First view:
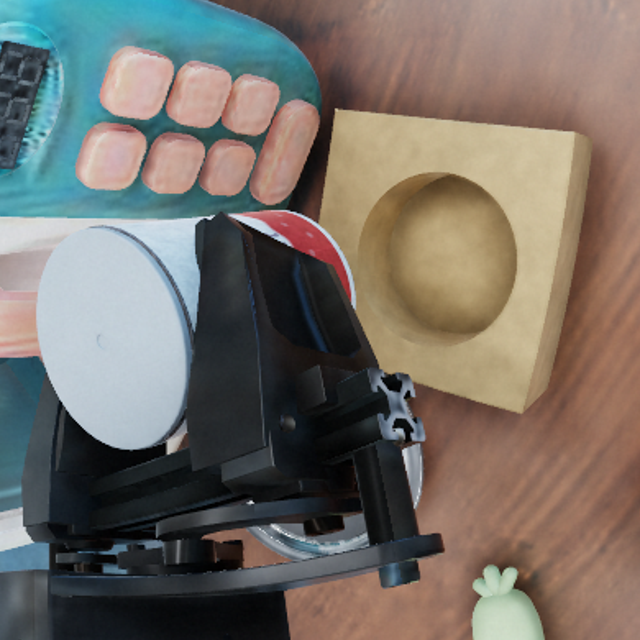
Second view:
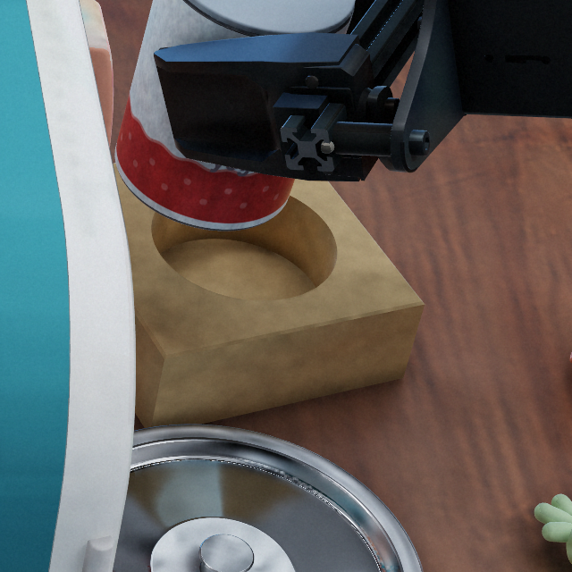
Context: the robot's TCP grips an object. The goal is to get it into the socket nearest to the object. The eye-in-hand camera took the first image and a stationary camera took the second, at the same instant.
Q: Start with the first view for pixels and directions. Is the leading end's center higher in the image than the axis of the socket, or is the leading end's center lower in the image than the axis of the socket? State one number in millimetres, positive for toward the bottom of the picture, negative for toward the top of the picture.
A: 1.2
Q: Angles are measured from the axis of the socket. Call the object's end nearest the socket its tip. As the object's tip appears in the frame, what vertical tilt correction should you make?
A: Tip tilted down
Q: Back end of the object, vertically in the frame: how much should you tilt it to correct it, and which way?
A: 4°, up
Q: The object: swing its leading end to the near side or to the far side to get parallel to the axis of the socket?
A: Near side
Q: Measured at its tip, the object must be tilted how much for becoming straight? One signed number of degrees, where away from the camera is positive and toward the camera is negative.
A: -2°
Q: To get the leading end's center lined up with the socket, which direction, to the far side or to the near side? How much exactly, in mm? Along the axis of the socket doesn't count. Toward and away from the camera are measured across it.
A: 27.0 mm to the near side
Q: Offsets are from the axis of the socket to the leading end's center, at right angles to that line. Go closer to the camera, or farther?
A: Closer.
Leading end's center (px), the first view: (282, 293)
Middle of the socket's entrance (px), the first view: (433, 260)
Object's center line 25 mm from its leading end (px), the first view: (219, 311)
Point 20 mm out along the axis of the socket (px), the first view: (400, 267)
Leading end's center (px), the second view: (202, 173)
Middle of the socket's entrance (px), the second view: (244, 238)
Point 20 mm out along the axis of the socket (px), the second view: (257, 178)
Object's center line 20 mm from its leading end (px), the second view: (221, 109)
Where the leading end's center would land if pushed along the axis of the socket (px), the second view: (180, 282)
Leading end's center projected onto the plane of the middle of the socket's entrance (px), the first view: (353, 280)
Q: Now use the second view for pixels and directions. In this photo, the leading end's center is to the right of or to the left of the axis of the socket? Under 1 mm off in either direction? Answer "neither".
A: Left
